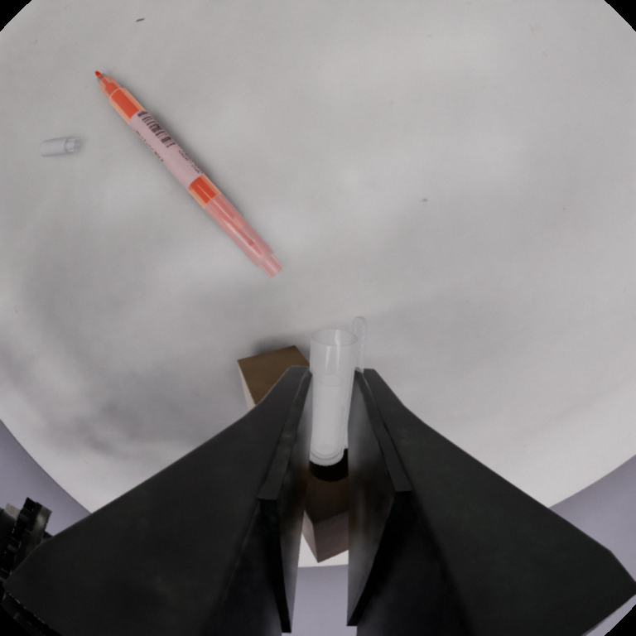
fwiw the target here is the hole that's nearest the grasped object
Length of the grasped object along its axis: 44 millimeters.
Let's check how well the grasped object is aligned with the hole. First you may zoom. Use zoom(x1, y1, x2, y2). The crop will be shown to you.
zoom(230, 300, 450, 520)
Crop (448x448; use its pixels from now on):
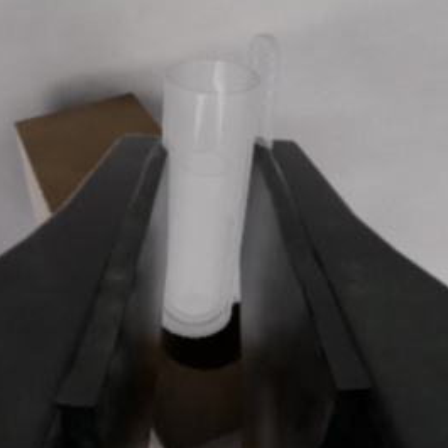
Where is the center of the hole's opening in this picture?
[216, 325]
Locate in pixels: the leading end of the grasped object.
[202, 308]
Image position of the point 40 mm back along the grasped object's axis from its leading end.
[225, 70]
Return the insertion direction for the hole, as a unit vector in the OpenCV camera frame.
[0.03, 0.90, 0.44]
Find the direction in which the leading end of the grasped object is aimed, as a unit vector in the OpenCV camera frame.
[-0.05, 0.95, 0.31]
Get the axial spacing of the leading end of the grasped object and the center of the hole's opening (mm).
1.6 mm
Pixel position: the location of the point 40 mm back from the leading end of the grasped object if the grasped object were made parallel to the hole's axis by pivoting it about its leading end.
[198, 91]
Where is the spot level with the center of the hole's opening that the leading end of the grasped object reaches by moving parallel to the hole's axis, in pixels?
[203, 314]
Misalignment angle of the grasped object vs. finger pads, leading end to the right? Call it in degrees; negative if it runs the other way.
-1
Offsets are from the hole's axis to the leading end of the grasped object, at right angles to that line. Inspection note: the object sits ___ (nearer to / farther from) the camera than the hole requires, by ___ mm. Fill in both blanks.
Farther from, 2.3 mm
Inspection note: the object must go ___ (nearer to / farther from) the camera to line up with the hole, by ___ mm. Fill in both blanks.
Nearer to, 2.3 mm
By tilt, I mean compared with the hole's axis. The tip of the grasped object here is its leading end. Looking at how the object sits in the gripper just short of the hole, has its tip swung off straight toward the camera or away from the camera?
Its tip has swung 8° toward the camera.
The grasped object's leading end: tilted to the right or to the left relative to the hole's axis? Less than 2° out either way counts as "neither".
left
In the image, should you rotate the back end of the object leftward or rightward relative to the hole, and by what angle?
Leftward, 5°
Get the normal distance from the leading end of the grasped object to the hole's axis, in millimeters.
3.1 mm
